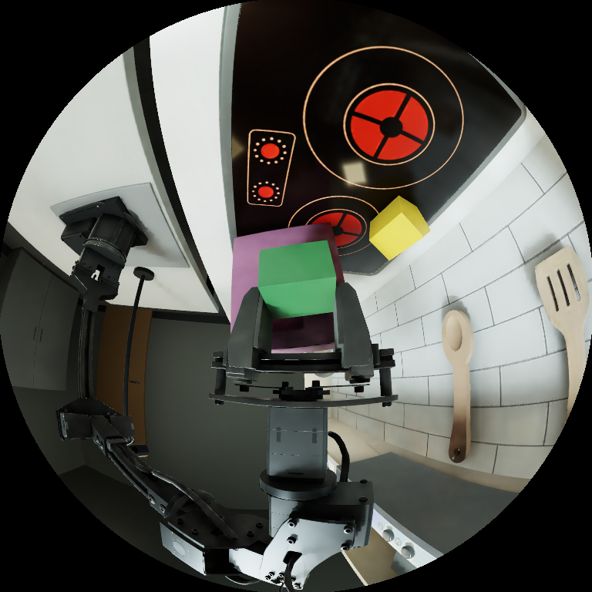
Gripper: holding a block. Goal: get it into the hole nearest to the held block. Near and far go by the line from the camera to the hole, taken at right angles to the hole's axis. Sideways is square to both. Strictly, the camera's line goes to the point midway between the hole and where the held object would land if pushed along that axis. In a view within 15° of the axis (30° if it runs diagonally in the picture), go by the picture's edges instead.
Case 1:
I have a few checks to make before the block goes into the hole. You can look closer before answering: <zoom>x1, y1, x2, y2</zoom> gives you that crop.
<zoom>190, 180, 390, 380</zoom>
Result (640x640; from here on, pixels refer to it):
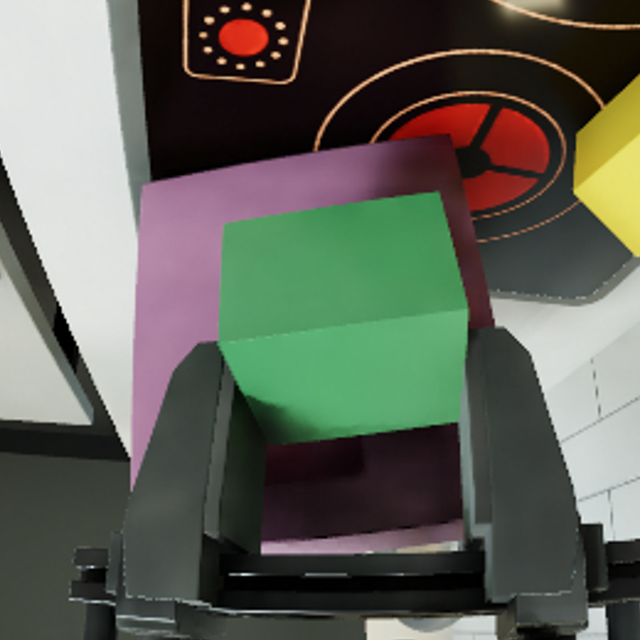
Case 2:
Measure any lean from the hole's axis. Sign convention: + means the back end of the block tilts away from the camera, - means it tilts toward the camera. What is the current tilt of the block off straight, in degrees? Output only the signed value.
+10
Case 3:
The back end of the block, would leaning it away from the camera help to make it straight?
No
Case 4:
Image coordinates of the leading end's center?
(359, 378)
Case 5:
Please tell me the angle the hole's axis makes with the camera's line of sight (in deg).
21°
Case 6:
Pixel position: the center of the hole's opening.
(266, 421)
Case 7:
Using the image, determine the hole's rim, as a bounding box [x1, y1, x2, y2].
[179, 348, 365, 494]
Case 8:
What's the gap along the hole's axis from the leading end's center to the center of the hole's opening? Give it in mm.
15.5 mm
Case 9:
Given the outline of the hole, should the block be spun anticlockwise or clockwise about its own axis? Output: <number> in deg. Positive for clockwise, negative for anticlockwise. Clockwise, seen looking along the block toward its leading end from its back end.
0
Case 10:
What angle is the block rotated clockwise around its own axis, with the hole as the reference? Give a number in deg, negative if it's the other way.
0
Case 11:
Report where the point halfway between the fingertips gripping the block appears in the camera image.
(355, 362)
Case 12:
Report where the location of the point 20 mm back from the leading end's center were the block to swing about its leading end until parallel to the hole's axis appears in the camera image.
(348, 338)
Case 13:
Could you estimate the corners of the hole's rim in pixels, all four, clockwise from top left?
(179, 372), (351, 348), (365, 474), (181, 494)
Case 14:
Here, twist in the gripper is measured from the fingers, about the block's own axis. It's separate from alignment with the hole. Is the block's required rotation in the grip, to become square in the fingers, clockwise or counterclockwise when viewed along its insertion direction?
Clockwise
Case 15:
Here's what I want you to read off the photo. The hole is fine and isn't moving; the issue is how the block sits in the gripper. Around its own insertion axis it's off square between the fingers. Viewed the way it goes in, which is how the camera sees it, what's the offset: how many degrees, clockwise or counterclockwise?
6 degrees counterclockwise
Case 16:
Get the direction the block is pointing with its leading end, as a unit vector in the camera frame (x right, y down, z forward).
[0.13, 0.52, 0.84]
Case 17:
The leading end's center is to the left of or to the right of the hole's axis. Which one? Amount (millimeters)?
Right, 22.2 mm
